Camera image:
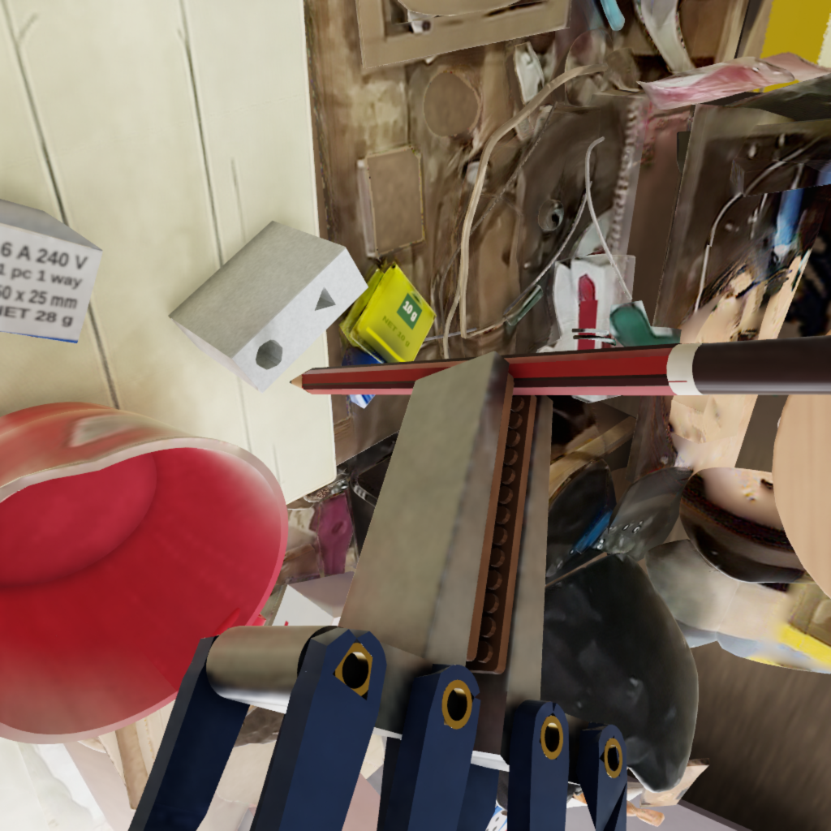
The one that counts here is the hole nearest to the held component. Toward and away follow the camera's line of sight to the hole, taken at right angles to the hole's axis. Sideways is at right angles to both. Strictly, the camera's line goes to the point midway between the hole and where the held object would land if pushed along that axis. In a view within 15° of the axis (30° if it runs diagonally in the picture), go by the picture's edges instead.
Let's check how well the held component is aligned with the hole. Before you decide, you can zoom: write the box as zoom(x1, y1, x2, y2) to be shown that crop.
zoom(230, 290, 390, 450)
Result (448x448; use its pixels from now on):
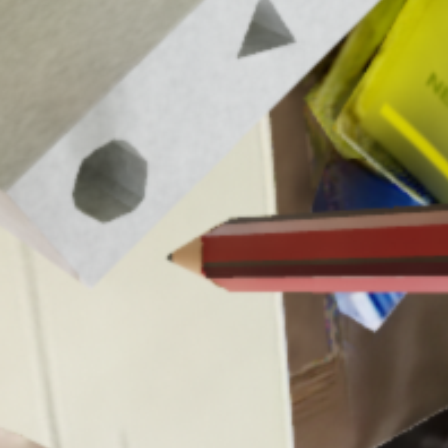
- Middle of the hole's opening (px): [111, 182]
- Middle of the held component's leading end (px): [168, 257]
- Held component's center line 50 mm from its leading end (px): [404, 250]
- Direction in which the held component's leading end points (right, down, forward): [-0.61, -0.03, 0.80]
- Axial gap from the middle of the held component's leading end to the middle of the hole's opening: 17.3 mm
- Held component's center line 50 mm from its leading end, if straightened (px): [442, 434]
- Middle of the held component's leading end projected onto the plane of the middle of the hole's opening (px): [92, 208]

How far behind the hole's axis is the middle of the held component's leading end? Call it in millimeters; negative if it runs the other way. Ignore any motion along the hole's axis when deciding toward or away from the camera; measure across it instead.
-0.3

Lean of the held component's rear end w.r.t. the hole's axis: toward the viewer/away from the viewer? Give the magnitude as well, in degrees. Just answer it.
Toward, 18°

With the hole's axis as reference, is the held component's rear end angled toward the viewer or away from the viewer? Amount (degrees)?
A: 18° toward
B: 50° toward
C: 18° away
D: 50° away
A

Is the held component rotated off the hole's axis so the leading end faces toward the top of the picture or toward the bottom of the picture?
Down

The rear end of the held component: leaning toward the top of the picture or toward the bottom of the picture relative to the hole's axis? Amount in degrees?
Up, 15°
